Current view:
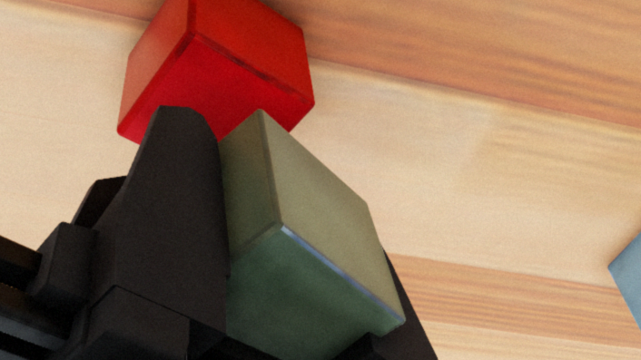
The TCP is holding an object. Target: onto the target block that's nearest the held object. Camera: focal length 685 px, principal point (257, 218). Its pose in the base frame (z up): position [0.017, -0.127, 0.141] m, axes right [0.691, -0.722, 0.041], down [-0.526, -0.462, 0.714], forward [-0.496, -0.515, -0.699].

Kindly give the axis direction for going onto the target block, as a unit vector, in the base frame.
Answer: [0.00, 0.00, -1.00]
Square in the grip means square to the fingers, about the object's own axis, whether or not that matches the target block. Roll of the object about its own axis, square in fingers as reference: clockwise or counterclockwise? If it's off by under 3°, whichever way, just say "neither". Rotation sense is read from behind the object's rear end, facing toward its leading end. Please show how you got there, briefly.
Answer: Across its leading end, its midline runs from (197, 249) to (317, 156)
Square in the fingers, that would run from (205, 254) to (308, 150)
So it's rolled about 8° clockwise
=> Clockwise
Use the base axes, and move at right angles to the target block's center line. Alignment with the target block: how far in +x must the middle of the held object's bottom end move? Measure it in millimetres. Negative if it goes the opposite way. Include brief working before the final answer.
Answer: Move right ≈ -7.1 mm, along [0.69, -0.73, 0.00]
Move away from the camera ≈ -0.2 mm, along [-0.73, -0.69, 0.00]
x: -7.1 × 0.69 + -0.2 × -0.73 = -4.8 mm
=> -4.8
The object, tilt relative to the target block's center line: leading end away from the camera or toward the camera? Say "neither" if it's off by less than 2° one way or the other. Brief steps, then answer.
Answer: Leading end at (254, 205)
20 mm back along its center line: (265, 287)
If it were straight, that would be at (259, 294)
The difference has a component of 6.9 px toward the camera
At about 4.0 px/mm, that's 6.9 / 4.0 = 1.7 mm
Its rear end leans asin(1.7 / 20) = 5° that way, so its leading end points away from the camera
=> Away
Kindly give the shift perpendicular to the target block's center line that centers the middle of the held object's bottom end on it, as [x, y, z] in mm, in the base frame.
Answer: [-4.7, 5.3, 0.0]
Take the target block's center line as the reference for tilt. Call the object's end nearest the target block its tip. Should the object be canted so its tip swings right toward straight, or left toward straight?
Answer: Right
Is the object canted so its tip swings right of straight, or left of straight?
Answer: Left
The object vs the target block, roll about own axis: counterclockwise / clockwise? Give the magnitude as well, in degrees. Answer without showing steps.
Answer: Clockwise, 12°
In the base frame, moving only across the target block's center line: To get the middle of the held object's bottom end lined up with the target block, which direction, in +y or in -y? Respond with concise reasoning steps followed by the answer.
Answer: Move right ≈ -7.1 mm, along [0.69, -0.73, 0.00]
Move away from the camera ≈ -0.2 mm, along [-0.73, -0.69, 0.00]
y: -7.1 × -0.73 + -0.2 × -0.69 = 5.3 mm
=> +y
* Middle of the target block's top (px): (214, 120)
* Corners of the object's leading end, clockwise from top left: (136, 208), (258, 104), (368, 202), (250, 286)
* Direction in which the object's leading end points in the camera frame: [-0.09, -0.65, 0.76]
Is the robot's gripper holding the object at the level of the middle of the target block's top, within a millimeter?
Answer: No
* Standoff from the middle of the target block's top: 24.4 mm
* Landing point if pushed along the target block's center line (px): (249, 121)
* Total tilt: 6°
